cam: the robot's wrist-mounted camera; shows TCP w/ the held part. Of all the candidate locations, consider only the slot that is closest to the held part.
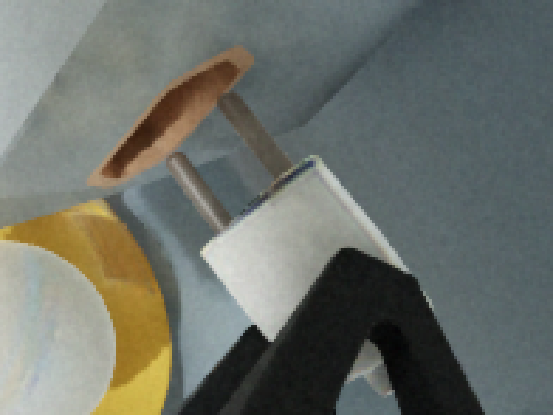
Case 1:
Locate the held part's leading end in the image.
(197, 126)
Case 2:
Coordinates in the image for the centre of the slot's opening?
(168, 124)
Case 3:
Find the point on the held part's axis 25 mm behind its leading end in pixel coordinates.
(278, 233)
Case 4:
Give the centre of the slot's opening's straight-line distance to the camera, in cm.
15.4 cm
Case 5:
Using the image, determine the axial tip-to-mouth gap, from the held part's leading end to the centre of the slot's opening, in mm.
2.0
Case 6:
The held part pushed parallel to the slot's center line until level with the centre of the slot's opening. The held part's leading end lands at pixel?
(191, 118)
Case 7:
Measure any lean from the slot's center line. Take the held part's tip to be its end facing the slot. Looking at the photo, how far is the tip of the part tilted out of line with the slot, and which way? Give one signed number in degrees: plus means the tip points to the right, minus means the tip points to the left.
-3°
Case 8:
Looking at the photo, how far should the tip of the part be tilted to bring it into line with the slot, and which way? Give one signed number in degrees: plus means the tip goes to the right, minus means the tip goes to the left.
3°
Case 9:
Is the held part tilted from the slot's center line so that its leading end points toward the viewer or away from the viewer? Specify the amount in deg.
1 deg toward
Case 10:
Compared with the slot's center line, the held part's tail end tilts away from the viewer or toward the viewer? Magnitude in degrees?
1 deg away
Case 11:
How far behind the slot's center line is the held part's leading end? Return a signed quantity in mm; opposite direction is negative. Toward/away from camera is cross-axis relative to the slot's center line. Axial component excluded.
+4.3
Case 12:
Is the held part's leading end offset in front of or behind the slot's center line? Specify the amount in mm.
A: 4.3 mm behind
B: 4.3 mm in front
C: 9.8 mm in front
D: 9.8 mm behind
A
